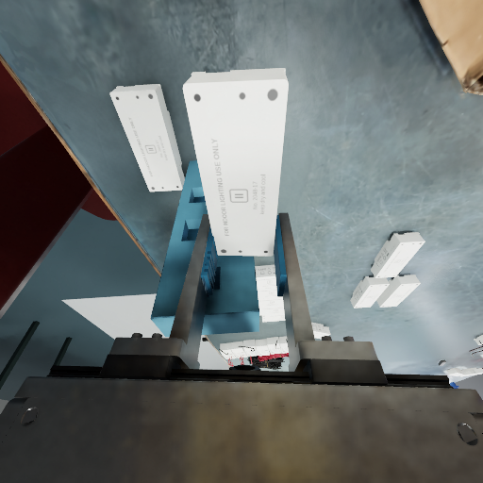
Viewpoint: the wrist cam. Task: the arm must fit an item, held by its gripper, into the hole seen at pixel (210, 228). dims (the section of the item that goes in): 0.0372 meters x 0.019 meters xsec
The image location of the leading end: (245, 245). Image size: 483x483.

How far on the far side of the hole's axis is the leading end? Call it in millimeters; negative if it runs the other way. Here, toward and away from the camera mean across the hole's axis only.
-25.8
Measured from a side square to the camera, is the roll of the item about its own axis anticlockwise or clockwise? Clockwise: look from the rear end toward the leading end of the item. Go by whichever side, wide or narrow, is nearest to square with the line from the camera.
Clockwise
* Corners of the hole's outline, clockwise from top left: (185, 219), (237, 216), (238, 237), (181, 241)
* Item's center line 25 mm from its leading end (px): (243, 217)
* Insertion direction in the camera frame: [0.05, 0.68, 0.73]
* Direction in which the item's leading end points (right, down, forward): [0.05, 0.68, 0.73]
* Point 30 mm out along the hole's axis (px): (203, 195)
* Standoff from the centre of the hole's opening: 3.9 mm
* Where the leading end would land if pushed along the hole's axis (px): (245, 248)
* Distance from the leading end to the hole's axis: 34.6 mm
